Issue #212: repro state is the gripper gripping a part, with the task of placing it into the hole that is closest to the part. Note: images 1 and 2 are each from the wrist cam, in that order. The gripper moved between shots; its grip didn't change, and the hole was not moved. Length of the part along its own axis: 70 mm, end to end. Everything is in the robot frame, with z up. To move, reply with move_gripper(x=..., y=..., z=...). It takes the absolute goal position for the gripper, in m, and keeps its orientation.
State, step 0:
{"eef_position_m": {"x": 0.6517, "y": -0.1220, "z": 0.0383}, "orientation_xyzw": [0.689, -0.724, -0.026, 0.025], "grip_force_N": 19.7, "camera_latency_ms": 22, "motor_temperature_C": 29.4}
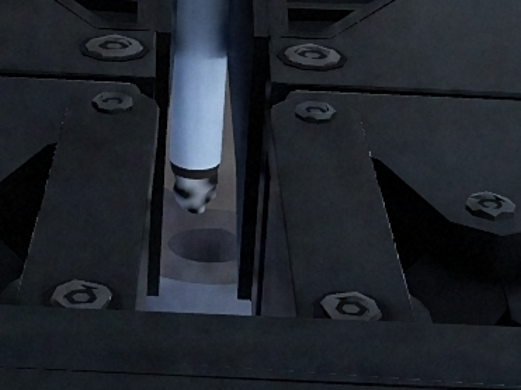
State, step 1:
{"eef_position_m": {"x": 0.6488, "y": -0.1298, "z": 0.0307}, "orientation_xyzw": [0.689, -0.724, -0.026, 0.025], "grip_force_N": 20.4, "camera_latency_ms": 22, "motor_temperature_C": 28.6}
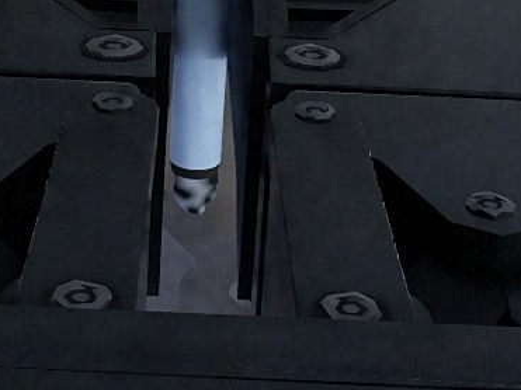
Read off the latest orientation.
[0.689, -0.724, -0.026, 0.025]
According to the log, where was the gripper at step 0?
{"x": 0.6517, "y": -0.1220, "z": 0.0383}
